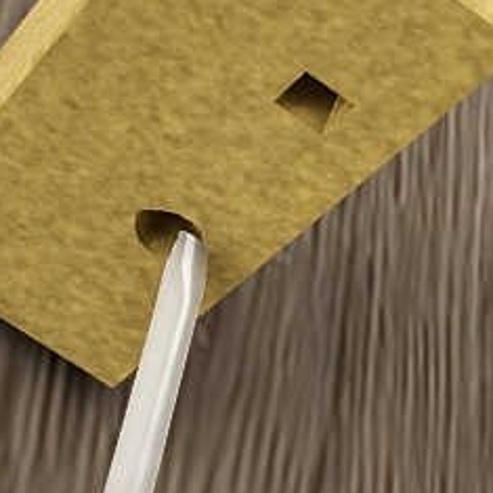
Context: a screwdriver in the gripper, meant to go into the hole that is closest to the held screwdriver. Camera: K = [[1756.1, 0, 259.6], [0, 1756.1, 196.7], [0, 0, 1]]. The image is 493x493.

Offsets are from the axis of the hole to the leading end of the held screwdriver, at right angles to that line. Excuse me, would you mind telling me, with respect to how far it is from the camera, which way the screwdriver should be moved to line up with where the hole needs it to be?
Farther from the camera
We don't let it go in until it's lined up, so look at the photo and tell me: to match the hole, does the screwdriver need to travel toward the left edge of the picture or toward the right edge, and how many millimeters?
Toward the left edge, 3.1 mm
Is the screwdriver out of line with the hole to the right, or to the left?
right
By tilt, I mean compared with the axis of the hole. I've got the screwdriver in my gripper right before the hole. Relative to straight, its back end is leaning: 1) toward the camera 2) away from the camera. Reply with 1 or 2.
1
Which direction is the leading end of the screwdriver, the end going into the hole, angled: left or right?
left
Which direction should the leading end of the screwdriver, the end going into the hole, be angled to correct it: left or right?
right
